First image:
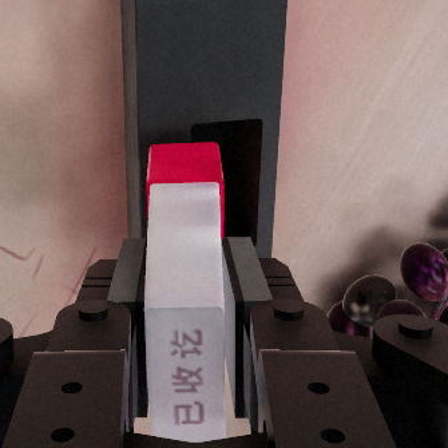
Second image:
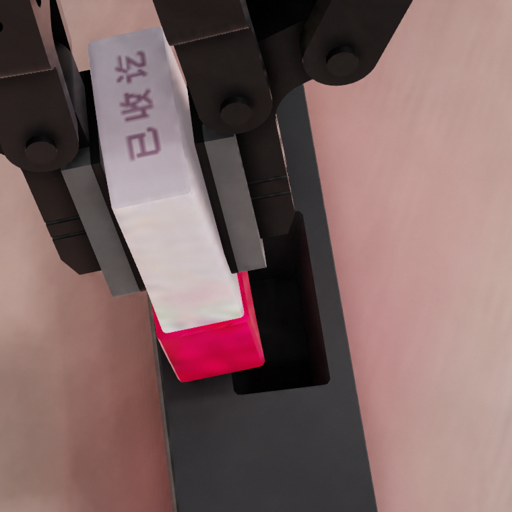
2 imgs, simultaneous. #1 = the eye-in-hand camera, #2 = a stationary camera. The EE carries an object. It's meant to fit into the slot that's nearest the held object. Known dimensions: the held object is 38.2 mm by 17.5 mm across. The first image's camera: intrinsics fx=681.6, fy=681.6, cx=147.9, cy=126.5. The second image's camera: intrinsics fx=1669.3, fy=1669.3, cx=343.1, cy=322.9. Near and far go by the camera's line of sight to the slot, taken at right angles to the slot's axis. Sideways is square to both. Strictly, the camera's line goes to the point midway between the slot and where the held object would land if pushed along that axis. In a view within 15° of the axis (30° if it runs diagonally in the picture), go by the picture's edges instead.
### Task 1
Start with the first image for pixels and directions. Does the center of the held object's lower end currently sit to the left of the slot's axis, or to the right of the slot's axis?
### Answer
Left
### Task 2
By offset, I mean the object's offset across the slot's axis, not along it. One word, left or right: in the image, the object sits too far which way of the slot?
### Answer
left
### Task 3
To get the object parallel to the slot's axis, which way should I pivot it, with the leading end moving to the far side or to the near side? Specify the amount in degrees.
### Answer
Near side, 4.4 degrees
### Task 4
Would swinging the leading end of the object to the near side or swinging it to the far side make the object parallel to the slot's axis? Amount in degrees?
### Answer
Near side, 4.4 degrees
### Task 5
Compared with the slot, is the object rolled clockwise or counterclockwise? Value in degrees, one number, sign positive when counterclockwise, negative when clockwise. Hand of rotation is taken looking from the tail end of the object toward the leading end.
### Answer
1.4
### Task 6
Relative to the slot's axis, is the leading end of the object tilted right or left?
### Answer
Right
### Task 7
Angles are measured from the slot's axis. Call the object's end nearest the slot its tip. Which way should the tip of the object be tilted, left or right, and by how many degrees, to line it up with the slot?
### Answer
Left, 8.9 degrees
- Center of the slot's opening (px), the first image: (224,188)
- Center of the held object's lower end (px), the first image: (185,209)
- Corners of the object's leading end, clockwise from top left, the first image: (149,143), (218,141), (219,270), (155,271)
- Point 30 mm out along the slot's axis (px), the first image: (254,246)
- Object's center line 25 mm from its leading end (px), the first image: (186,261)
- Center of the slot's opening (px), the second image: (269,300)
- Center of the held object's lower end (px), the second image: (207,289)
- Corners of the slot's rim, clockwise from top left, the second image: (209,220), (302,210), (331,384), (234,395)
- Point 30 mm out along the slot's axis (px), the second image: (274,229)
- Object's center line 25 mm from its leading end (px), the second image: (184,230)
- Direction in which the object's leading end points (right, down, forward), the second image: [0.10, 0.42, 0.90]
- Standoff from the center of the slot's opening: 9 mm
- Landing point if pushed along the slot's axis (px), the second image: (207,309)
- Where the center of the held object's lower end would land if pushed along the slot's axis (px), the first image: (179,193)
